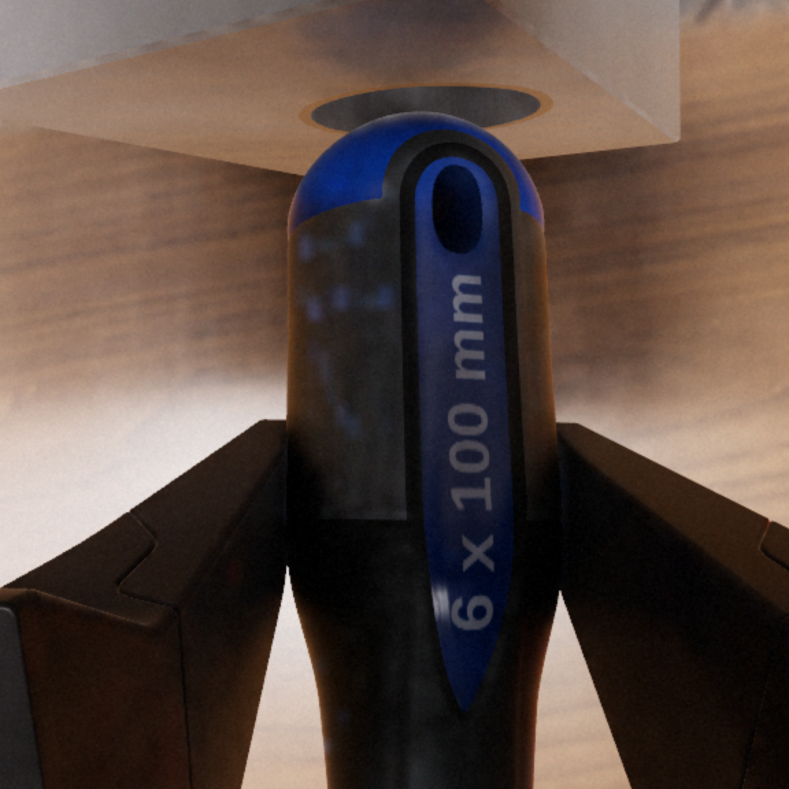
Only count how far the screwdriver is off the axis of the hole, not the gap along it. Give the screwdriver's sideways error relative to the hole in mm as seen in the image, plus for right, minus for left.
-1.9 mm

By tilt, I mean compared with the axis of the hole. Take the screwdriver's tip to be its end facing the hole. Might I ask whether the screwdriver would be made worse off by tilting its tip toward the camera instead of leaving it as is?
No

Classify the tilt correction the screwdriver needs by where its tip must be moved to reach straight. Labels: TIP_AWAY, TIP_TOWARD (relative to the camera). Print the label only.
TIP_TOWARD

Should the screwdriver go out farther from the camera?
Yes
